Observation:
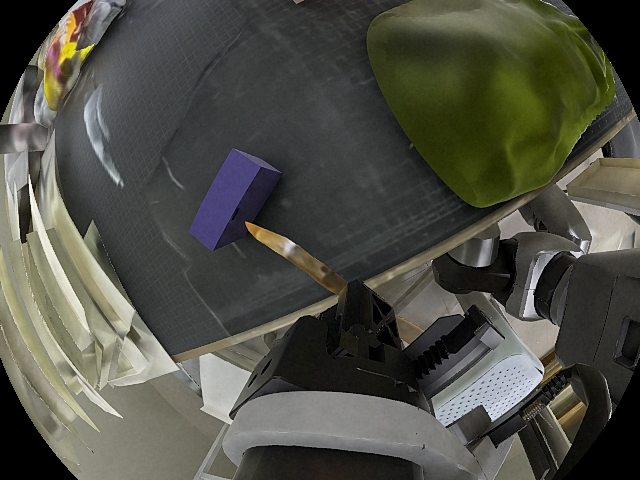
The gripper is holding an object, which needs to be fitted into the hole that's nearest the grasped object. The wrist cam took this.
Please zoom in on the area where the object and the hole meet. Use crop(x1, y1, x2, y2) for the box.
crop(210, 180, 310, 280)
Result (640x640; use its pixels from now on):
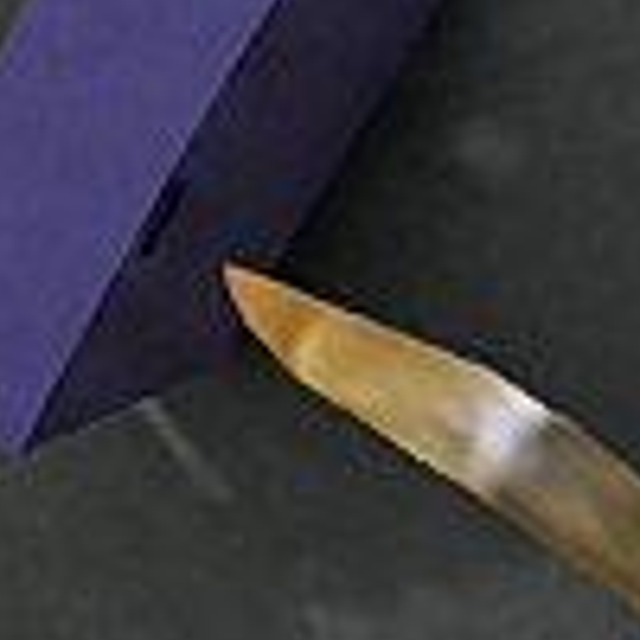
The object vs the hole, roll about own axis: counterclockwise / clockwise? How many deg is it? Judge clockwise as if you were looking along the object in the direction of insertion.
Unclear from this view: somewhere between 16 degrees clockwise and 23 degrees counterclockwise. I'd look again from closer, or from another side.
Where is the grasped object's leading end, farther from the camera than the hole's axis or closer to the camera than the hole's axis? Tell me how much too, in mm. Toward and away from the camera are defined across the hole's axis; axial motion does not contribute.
1.9 mm farther
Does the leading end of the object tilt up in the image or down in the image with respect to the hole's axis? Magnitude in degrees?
0 degrees
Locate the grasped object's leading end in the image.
[222, 269]
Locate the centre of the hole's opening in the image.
[162, 220]
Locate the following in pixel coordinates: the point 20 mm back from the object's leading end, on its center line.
[382, 386]
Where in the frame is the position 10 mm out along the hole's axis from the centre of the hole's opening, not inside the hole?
[239, 278]
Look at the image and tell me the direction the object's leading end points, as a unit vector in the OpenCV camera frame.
[-0.81, -0.58, -0.04]
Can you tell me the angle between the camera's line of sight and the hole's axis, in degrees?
71
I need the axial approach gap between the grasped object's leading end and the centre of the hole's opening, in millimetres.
7.5
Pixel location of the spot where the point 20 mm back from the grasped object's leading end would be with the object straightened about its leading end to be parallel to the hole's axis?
[381, 387]
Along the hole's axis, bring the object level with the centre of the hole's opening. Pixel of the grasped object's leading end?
[165, 226]
